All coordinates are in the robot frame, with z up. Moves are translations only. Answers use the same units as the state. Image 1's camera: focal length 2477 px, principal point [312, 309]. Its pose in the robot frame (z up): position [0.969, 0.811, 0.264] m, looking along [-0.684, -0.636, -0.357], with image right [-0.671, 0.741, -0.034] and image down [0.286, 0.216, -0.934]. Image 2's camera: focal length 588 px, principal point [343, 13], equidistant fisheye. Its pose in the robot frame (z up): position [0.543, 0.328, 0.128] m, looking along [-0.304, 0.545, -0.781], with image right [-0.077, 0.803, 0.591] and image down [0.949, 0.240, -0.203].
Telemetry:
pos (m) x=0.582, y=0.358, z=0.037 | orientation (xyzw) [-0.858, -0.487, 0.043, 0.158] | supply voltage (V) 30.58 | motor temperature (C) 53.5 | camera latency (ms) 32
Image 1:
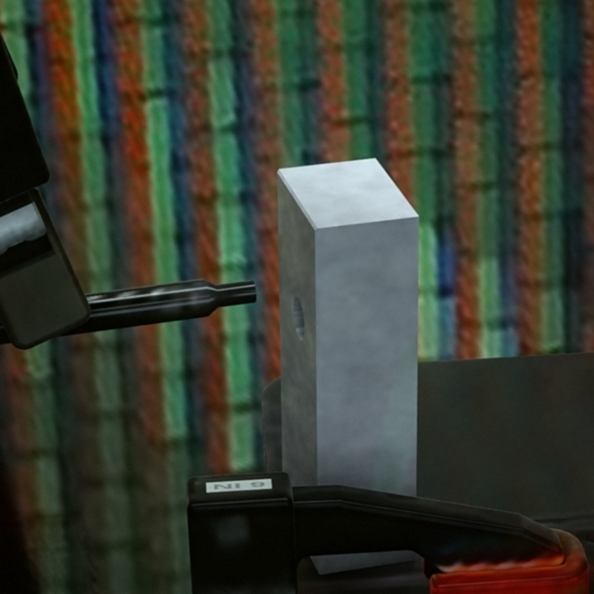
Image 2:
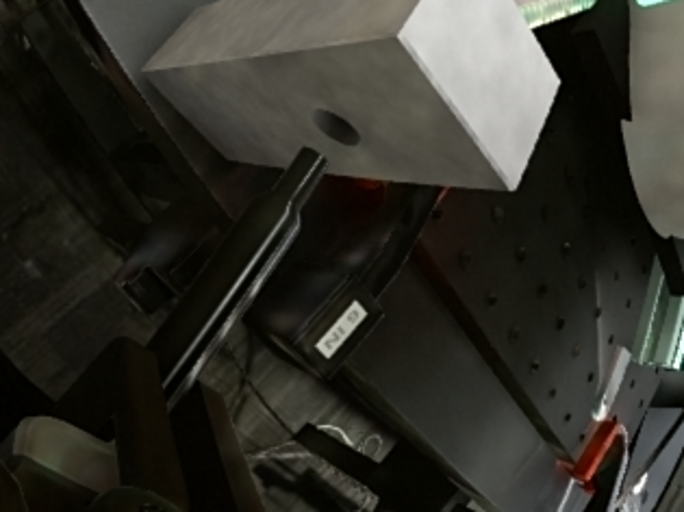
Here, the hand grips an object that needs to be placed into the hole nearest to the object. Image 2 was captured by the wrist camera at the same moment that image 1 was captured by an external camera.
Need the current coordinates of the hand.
x=0.582, y=0.358, z=0.037

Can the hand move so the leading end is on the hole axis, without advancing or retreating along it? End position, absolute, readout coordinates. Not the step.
x=0.584, y=0.361, z=0.030

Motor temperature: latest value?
53.5 C
